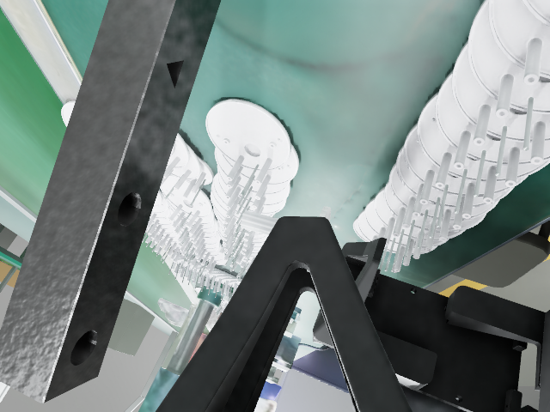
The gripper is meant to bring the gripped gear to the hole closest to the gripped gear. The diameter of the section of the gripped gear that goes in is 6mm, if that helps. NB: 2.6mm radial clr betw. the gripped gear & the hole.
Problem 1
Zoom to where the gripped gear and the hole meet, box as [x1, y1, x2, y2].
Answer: [100, 80, 340, 320]
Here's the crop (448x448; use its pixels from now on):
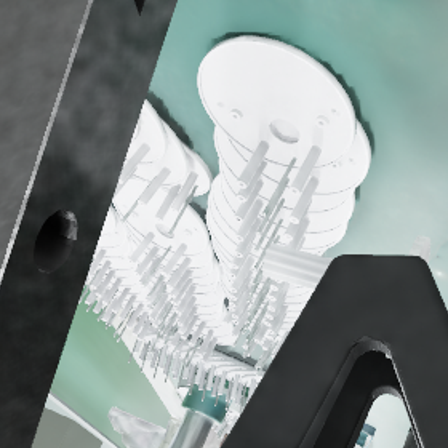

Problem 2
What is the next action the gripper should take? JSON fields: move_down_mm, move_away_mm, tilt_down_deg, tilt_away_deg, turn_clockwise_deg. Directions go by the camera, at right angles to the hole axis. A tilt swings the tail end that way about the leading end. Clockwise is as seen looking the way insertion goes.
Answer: {"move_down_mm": 9.0, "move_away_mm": -12.9, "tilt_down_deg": 3, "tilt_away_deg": 0, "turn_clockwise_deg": 0}
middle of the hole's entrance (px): (56, 241)
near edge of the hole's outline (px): (37, 235)
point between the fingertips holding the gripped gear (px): (385, 284)
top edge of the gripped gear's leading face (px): (273, 242)
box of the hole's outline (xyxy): [33, 209, 77, 272]
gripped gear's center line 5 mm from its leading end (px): (295, 266)
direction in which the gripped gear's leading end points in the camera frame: [-0.94, -0.24, 0.25]

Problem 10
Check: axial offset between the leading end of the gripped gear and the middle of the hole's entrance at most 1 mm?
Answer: no
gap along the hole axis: 31.9 mm
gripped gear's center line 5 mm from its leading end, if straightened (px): (294, 268)
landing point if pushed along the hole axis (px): (112, 206)
